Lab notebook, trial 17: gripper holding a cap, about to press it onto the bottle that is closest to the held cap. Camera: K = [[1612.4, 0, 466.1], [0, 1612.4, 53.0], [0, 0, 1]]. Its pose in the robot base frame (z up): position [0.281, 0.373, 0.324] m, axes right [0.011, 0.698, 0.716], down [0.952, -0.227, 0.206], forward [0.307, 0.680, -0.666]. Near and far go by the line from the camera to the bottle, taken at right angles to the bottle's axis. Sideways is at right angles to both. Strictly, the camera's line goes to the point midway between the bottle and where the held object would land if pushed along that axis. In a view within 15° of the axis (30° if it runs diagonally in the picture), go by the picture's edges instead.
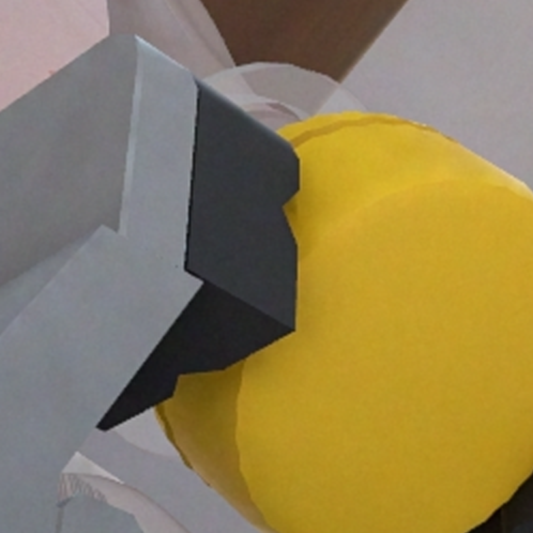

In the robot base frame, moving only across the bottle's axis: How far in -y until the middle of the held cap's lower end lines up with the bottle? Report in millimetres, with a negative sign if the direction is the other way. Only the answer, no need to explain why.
-0.1
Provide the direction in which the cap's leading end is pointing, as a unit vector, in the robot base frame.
[0.01, 0.21, -0.98]
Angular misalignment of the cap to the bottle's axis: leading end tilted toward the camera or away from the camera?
away
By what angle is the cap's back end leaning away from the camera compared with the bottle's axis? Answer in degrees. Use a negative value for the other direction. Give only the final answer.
-10
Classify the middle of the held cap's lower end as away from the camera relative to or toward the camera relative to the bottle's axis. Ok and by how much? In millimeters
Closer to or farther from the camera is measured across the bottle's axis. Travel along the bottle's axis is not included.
0.0 mm
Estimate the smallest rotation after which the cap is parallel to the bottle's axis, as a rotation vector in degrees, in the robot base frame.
[-12, 1, 0]
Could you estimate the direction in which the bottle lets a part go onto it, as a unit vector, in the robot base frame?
[0.00, 0.00, -1.00]
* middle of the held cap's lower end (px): (327, 303)
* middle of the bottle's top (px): (256, 269)
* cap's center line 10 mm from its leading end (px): (393, 353)
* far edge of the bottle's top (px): (379, 327)
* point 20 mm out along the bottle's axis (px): (429, 351)
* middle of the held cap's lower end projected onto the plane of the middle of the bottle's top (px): (255, 269)
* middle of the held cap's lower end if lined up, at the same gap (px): (327, 303)
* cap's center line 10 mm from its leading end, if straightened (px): (417, 345)
